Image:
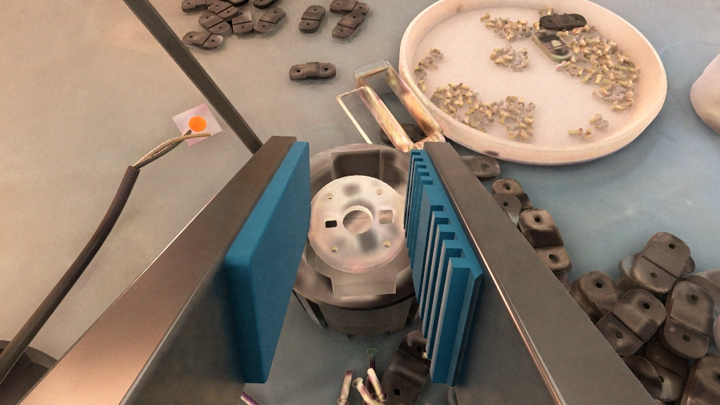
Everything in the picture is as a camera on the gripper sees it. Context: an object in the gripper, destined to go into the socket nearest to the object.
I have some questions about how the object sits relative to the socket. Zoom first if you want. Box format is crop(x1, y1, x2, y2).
crop(190, 60, 520, 390)
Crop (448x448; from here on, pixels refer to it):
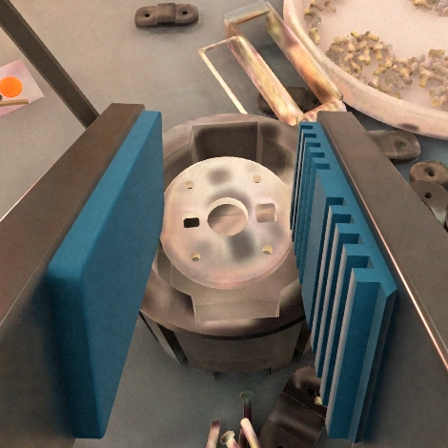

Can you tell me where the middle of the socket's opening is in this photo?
(230, 209)

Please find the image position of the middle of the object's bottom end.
(227, 222)

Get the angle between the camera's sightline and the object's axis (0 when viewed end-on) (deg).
22

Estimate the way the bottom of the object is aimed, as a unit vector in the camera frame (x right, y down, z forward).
[-0.01, 0.44, 0.90]

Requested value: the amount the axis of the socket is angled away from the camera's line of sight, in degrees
30

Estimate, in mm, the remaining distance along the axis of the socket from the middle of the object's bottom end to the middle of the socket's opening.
2 mm

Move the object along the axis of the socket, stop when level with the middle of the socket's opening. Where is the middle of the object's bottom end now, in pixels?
(227, 228)

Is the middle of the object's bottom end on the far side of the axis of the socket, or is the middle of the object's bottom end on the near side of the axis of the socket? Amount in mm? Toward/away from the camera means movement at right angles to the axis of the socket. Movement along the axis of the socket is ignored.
4 mm to the near side

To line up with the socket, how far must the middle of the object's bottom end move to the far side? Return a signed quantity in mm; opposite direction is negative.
+4

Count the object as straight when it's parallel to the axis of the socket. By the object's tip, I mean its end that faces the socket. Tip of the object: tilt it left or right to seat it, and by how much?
Right by 3°

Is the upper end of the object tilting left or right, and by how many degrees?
Right, 3 degrees

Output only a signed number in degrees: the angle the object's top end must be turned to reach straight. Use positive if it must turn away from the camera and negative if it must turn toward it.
6

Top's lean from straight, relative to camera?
6° toward the camera.
